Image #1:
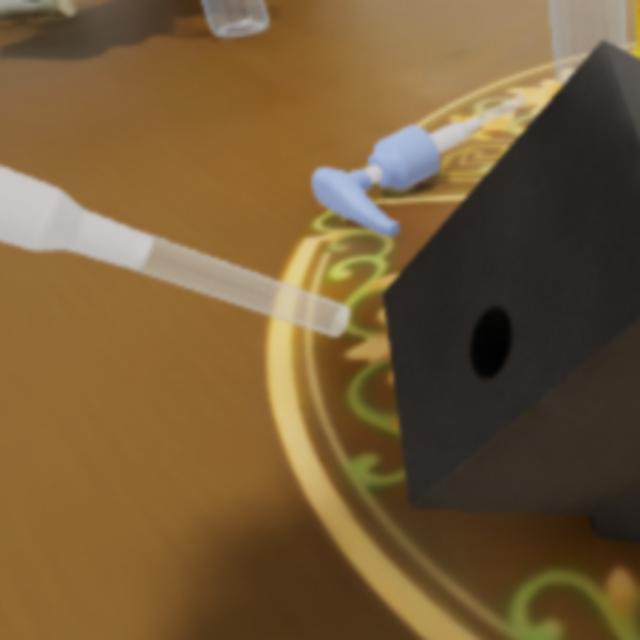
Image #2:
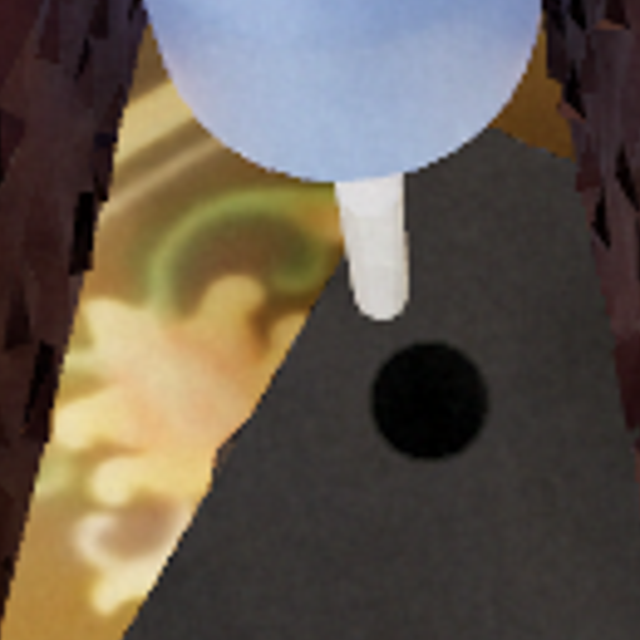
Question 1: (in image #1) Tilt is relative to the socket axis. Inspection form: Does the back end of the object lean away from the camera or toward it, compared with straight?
The back end leans 3° toward the camera.
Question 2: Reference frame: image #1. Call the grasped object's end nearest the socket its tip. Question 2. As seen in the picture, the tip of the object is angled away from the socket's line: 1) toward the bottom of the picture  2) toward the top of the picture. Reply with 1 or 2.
1
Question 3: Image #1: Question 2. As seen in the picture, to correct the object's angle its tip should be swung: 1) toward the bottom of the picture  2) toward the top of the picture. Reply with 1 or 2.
2
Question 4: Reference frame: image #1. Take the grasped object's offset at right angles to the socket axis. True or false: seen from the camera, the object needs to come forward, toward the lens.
False
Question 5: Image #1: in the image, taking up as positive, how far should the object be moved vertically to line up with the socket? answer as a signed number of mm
+1 mm
